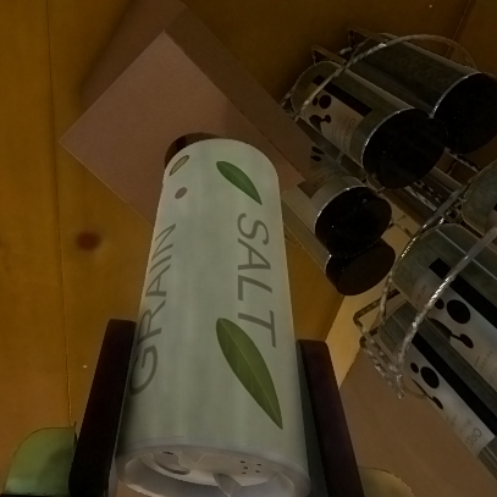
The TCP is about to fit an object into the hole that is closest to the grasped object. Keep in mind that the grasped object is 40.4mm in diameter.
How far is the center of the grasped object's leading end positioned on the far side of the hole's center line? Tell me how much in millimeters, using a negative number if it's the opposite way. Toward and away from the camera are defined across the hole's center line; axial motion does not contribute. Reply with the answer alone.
-27.0
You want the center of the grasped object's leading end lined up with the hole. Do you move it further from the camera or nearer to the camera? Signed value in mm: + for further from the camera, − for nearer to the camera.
27.0
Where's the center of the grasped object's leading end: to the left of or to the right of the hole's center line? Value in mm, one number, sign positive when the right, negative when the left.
6.5
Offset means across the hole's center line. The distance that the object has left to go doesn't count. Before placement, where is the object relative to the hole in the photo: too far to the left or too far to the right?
It's too far to the right.
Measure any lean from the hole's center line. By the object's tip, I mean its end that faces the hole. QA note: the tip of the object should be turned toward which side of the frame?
Right
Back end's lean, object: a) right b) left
a
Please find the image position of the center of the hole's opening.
(206, 171)
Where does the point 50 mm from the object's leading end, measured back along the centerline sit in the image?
(215, 303)
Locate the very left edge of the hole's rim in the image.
(165, 154)
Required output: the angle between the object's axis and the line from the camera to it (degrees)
42.1 degrees
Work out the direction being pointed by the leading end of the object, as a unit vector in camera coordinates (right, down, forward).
[0.11, -0.64, 0.76]
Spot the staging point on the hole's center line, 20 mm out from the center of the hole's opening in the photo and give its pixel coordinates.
(195, 198)
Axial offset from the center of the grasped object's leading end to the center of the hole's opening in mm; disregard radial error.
35.7 mm
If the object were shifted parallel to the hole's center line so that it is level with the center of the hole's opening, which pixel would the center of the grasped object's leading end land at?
(239, 130)
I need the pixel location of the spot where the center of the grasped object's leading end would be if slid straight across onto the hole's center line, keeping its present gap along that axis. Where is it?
(184, 222)
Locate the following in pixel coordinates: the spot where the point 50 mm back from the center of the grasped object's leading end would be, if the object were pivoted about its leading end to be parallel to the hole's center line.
(179, 290)
